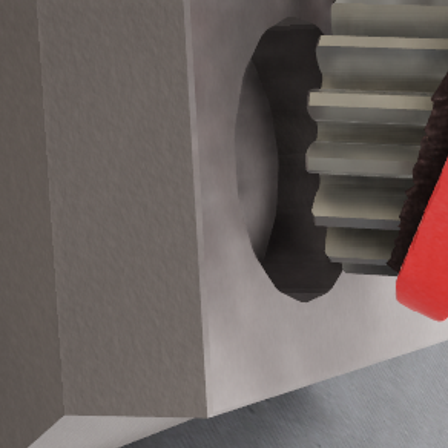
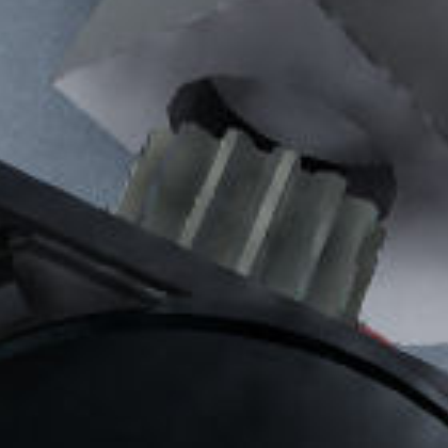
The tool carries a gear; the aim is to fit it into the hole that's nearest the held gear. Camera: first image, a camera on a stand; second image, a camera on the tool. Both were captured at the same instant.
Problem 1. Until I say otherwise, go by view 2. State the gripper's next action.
Swing the gear's tail end 3.2° to the left and 7.3° nearer to the camera, pivoting on its leading end. Move the gear 5 mm further from the camera. Then slide it straight in.
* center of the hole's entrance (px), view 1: (303, 160)
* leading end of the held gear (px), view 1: (353, 130)
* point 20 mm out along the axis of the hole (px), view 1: (425, 156)
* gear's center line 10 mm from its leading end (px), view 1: (417, 133)
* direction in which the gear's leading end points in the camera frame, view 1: [-0.98, -0.06, 0.21]
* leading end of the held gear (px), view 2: (262, 190)
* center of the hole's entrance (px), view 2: (278, 158)
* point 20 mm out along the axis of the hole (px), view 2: (232, 253)
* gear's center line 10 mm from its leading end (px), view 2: (240, 244)
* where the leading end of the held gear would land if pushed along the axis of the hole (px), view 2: (284, 145)
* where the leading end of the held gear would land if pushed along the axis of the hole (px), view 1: (294, 132)

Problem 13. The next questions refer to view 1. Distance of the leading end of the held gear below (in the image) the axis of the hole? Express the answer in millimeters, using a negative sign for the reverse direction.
-4
